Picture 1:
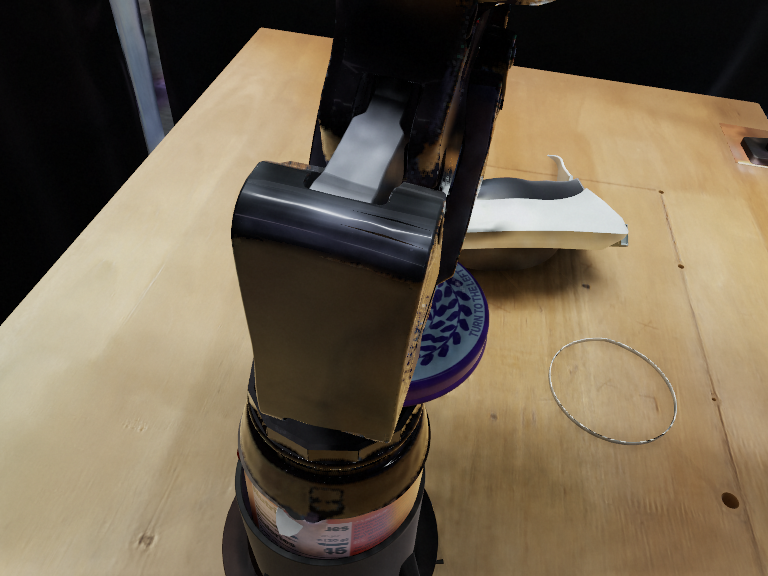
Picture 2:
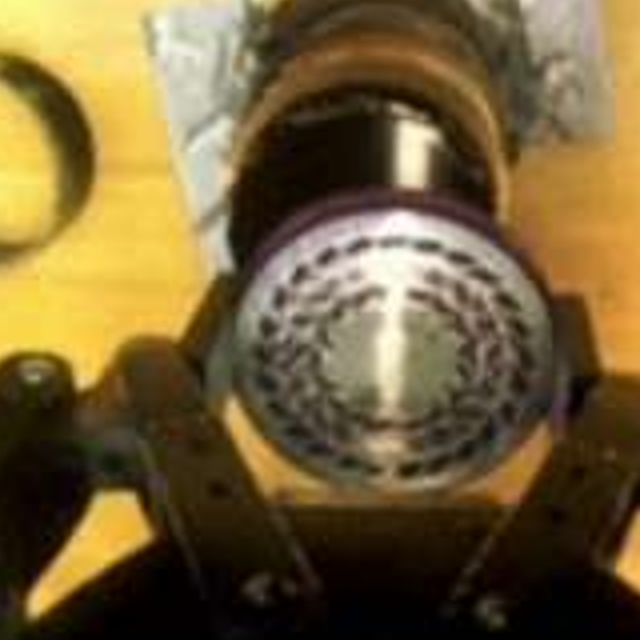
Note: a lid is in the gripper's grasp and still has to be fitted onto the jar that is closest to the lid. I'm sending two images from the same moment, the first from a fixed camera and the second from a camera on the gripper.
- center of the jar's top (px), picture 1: [336, 372]
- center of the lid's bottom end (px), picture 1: [383, 321]
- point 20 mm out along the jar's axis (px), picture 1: [338, 334]
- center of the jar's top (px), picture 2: [360, 242]
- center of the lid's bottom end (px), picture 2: [393, 343]
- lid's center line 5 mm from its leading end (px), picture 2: [393, 355]
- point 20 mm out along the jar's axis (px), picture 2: [353, 280]
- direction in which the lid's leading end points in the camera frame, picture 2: [-0.01, -0.28, 0.96]
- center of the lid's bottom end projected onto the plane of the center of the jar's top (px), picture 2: [396, 297]
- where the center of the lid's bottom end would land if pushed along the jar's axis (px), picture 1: [379, 362]
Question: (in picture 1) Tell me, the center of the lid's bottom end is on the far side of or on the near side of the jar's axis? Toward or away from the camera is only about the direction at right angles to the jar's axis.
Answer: far side
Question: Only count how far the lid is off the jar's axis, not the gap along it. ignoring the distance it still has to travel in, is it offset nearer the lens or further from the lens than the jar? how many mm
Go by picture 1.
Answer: further from the lens, 5.5 mm
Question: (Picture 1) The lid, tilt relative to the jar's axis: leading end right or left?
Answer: right
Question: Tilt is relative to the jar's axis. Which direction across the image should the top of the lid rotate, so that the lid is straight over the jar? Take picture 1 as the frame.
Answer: Right
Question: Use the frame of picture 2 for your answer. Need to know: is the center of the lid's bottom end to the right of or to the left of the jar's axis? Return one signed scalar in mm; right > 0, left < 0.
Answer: 9.1
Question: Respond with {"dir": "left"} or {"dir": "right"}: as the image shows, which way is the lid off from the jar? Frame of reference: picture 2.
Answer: {"dir": "right"}
